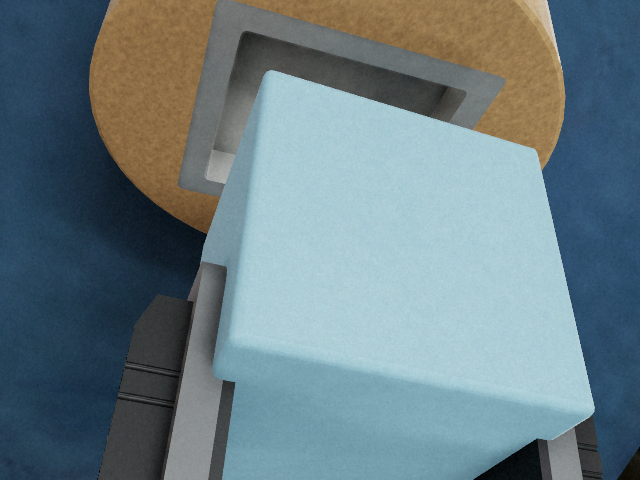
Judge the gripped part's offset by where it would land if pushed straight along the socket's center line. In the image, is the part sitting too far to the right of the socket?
Yes
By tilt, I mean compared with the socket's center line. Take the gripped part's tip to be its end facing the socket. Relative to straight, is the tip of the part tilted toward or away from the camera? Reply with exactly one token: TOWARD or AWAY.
AWAY
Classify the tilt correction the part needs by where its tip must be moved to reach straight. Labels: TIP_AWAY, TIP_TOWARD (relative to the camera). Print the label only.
TIP_TOWARD
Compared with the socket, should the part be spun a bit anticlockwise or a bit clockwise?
anticlockwise
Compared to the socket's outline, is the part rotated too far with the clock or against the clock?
with
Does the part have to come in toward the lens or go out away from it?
out
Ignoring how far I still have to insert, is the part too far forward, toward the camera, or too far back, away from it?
It's too far forward.
